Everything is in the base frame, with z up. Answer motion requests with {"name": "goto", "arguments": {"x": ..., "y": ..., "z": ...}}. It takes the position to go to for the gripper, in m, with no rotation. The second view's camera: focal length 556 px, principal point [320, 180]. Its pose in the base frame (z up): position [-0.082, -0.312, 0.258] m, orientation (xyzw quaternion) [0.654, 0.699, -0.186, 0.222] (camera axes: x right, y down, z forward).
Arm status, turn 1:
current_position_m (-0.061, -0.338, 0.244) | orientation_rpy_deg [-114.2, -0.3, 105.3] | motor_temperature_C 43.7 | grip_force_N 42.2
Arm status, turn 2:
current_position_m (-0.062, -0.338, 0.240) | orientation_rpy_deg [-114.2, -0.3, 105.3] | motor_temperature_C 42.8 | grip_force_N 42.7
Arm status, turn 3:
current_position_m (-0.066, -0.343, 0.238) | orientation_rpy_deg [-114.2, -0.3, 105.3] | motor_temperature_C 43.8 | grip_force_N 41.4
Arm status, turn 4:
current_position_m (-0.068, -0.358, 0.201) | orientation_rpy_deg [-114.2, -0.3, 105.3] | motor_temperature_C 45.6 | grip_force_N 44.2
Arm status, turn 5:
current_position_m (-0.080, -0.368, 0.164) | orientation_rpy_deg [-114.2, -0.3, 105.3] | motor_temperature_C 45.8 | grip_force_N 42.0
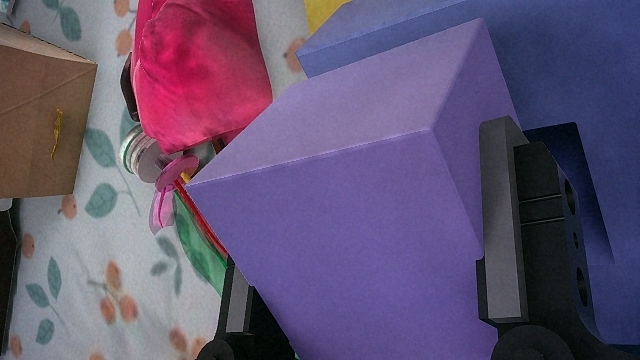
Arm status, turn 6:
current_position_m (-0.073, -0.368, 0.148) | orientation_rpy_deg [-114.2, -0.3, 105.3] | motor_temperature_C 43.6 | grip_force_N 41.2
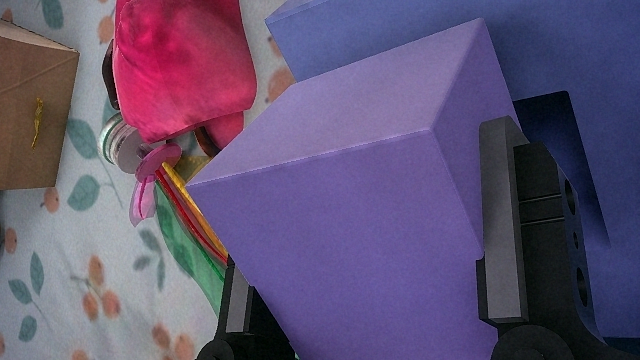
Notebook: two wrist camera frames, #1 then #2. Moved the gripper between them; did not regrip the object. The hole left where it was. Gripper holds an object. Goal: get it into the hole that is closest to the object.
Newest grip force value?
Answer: 41.2 N
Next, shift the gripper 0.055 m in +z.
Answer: {"name": "goto", "arguments": {"x": -0.073, "y": -0.368, "z": 0.203}}
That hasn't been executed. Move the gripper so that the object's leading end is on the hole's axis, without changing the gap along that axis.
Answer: {"name": "goto", "arguments": {"x": -0.053, "y": -0.355, "z": 0.132}}
